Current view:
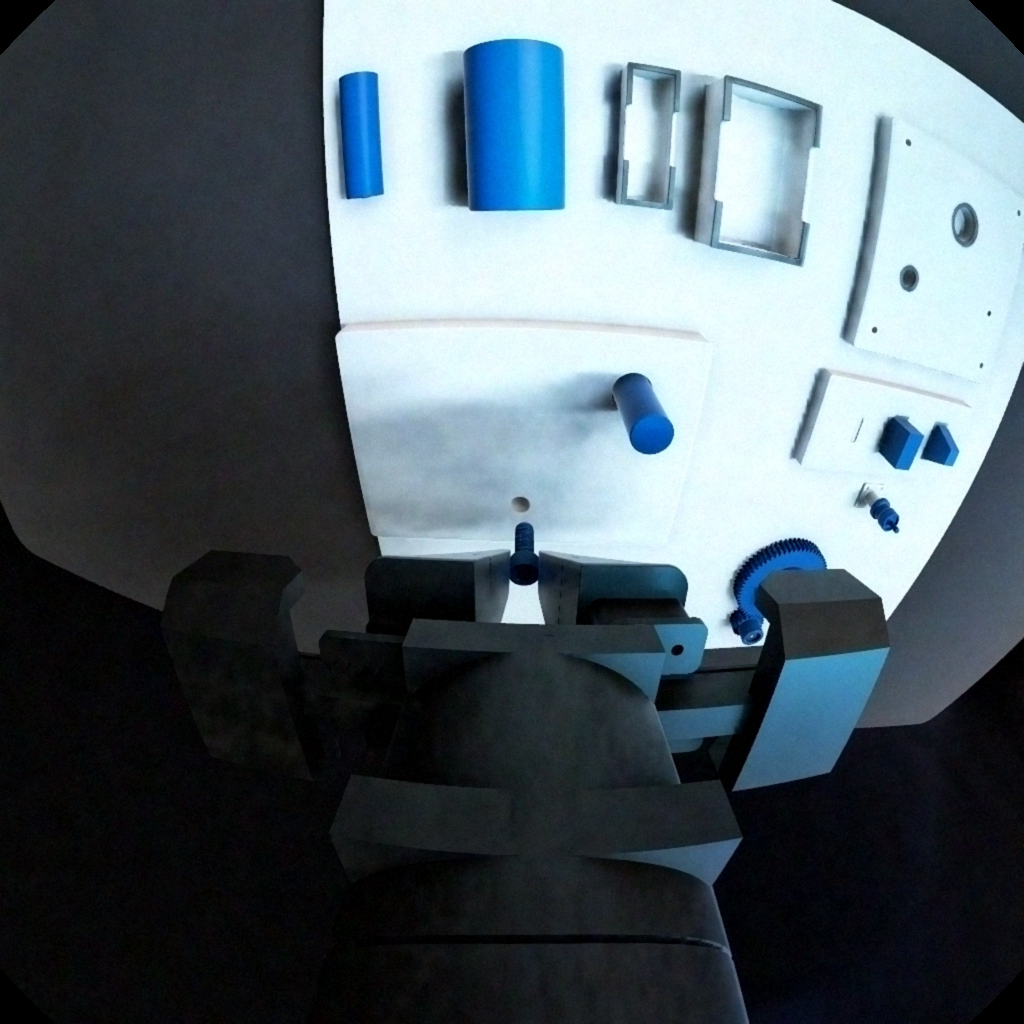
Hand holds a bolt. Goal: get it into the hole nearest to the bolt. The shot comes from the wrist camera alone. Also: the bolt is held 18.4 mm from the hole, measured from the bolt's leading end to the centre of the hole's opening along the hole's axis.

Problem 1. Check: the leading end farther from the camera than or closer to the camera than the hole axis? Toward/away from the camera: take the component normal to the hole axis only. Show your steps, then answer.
Leading end at (524, 529), hole at (519, 505)
Gap along the axis ≈ 18.4 mm
Pushed straight in, it lands at (524, 503)
Its miss has a component of 1.6 px closer to the camera
Scale that way ≈ 1.73 px/mm
Offset = 1.6 / 1.73 = 0.9 mm
Answer: closer
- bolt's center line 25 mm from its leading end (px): (524, 570)
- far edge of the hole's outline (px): (519, 512)
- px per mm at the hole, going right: 2.2
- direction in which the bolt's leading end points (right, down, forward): [0.03, -0.61, 0.80]
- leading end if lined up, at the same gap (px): (519, 530)
